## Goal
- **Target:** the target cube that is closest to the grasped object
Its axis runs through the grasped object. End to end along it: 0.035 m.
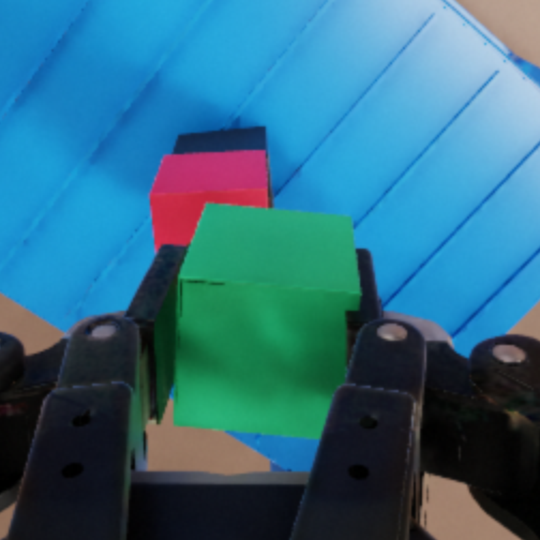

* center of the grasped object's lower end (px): (273, 273)
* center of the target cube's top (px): (212, 244)
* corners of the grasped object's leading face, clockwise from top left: (205, 201), (351, 215), (336, 340), (199, 327)
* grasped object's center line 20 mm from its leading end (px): (267, 319)
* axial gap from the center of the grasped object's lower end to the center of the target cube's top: 37.5 mm
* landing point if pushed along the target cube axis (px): (269, 210)
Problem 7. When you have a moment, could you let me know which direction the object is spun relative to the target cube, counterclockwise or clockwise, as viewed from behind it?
Clockwise
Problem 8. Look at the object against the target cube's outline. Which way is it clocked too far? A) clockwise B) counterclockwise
A
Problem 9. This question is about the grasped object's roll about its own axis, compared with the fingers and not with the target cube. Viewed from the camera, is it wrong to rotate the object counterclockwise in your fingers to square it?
No
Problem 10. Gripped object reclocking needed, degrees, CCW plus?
+7°
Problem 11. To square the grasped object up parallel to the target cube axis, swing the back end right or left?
right
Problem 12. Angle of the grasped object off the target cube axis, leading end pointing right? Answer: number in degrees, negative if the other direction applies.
5
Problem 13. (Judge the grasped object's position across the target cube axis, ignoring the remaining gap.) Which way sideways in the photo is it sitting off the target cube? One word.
right
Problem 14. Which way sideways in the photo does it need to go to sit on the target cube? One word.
left
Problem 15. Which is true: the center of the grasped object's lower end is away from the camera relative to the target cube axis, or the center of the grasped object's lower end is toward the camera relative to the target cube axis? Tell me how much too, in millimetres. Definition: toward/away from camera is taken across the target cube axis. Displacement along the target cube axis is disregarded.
11.8 mm toward
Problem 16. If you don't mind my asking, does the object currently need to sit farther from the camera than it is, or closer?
farther
